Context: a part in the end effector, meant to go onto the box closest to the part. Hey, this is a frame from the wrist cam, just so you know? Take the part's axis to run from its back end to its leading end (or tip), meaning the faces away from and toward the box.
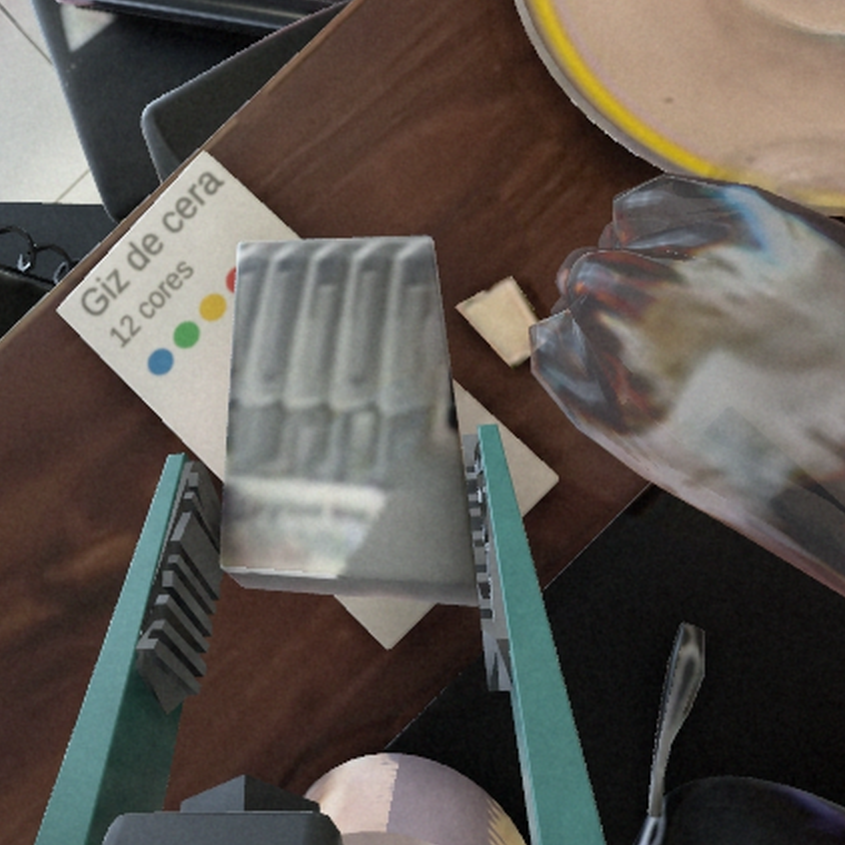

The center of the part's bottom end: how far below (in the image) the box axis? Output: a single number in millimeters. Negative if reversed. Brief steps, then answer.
Leading end at [350, 416], box at [286, 386]
Gap along the axis ≈ 46.9 mm
Pushed straight on, it lands at [373, 422]
Its miss has a component of 36.4 px down in the image
Scale that way ≈ 2.91 px/mm
Offset = 36.4 / 2.91 = 12.5 mm
Answer: 12.5
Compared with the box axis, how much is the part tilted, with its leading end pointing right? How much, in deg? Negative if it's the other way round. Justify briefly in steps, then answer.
Leading end at [350, 416]
10 mm back along its center line: [342, 401]
If it were straight, that would be at [343, 414]
The difference has a component of 1.4 px left
At about 3.86 px/mm, that's 1.4 / 3.86 = 0.4 mm
Its back end leans asin(0.4 / 10) = 2° that way, so its leading end points right
Answer: 2
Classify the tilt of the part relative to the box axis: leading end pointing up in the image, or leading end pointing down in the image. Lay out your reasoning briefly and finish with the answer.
Leading end at [350, 416]
10 mm back along its center line: [342, 401]
If it were straight, that would be at [343, 414]
The difference has a component of 14.0 px up in the image
At about 3.93 px/mm, that's 14.0 / 3.93 = 3.6 mm
Its back end leans asin(3.6 / 10) = 21° that way, so its leading end points down in the image
Answer: Down
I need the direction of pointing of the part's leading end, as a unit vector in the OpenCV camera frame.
[0.20, 0.46, 0.87]
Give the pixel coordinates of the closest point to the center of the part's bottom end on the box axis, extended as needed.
[242, 372]
